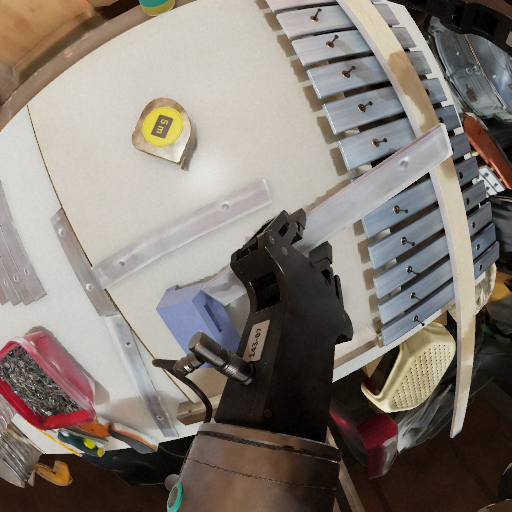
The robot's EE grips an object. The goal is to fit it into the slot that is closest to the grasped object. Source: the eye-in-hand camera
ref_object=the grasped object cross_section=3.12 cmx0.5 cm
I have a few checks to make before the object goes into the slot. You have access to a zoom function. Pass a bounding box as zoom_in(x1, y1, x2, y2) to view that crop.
zoom_in(150, 240, 270, 360)
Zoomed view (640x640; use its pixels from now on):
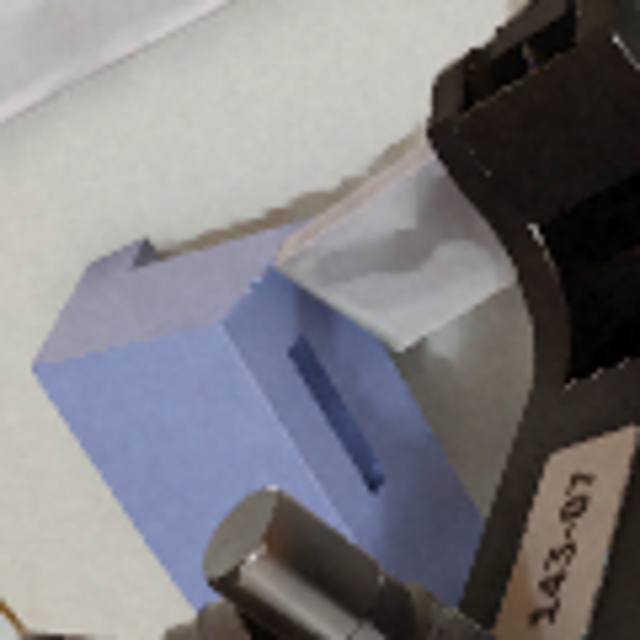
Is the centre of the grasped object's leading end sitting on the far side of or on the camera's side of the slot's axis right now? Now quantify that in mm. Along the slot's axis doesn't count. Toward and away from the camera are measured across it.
2.0 mm to the far side
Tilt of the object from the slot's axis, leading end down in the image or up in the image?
Down
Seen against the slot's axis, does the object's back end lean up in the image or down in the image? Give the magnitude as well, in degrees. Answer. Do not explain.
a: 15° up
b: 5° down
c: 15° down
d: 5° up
a
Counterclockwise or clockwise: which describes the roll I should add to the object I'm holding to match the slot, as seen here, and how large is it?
Clockwise, 25°.
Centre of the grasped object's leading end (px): [337, 303]
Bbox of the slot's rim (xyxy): [286, 332, 387, 497]
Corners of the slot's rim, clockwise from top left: [302, 332], [387, 475], [374, 497], [286, 352]
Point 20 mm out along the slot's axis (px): [431, 399]
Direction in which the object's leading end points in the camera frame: [-0.75, 0.51, 0.41]
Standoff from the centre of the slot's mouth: 3.8 mm
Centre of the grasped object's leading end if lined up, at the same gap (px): [355, 413]
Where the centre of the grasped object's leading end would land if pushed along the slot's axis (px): [320, 307]
